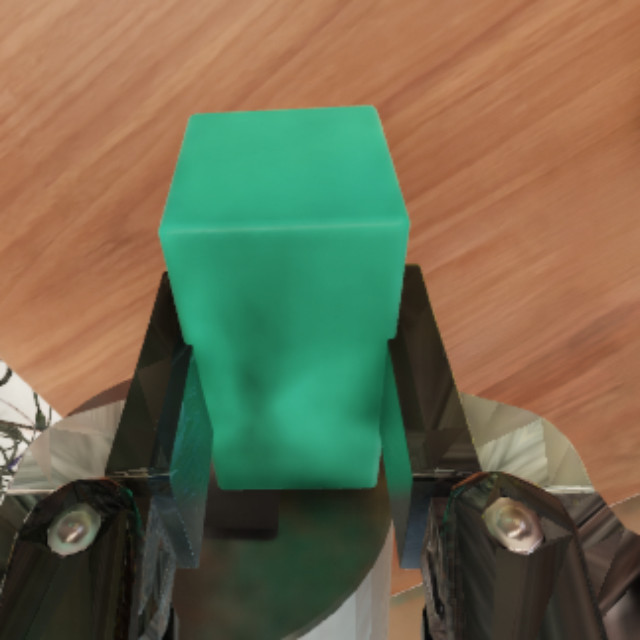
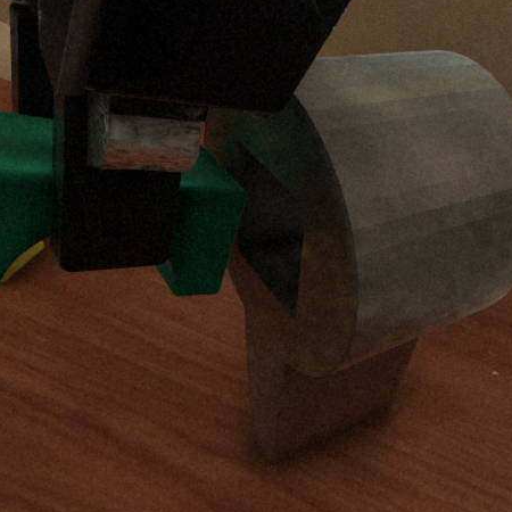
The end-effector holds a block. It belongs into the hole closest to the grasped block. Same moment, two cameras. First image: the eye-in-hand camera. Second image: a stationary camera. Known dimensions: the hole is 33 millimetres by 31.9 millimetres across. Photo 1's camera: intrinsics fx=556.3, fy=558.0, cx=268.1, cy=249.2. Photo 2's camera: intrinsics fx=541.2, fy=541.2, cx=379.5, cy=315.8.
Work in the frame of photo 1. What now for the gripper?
Tilt the block's tail end 2 degrees right and 17 degrees away from the camera, pivoting on its leading end. Shift the block 19.5 mm left and 3.2 mm towards the camera. Then guide it straight in.

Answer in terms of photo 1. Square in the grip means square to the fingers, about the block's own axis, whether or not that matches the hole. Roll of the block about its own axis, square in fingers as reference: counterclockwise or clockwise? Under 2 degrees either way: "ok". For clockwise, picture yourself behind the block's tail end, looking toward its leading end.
ok

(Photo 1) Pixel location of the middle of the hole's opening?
[200, 466]

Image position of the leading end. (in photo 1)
[295, 419]

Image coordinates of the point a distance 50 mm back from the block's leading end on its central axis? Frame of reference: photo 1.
[285, 218]

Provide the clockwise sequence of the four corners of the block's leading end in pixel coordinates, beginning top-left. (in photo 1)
[229, 361], [359, 358], [377, 490], [217, 493]

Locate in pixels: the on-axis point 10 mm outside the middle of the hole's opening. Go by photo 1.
[195, 426]

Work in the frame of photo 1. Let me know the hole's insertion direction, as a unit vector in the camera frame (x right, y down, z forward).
[0.05, 0.92, 0.39]

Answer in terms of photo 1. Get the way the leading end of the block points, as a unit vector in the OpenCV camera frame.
[0.06, 0.77, 0.64]

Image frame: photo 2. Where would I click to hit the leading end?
[209, 217]

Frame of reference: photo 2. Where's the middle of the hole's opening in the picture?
[266, 232]

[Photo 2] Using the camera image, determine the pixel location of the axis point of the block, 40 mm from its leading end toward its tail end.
[32, 208]

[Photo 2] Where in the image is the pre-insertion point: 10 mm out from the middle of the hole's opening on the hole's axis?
[227, 242]

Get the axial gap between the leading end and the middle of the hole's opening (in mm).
6.4 mm

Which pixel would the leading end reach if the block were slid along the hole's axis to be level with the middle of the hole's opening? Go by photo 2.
[232, 212]

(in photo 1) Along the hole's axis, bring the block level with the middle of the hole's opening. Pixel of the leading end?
[296, 444]

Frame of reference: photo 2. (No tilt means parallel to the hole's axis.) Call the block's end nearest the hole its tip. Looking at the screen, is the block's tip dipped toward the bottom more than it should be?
Yes

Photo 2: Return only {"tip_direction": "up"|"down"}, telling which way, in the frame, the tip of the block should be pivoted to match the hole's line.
{"tip_direction": "up"}

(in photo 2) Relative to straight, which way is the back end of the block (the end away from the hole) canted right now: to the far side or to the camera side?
Camera side

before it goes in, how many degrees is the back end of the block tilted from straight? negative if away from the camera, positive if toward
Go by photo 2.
+10°
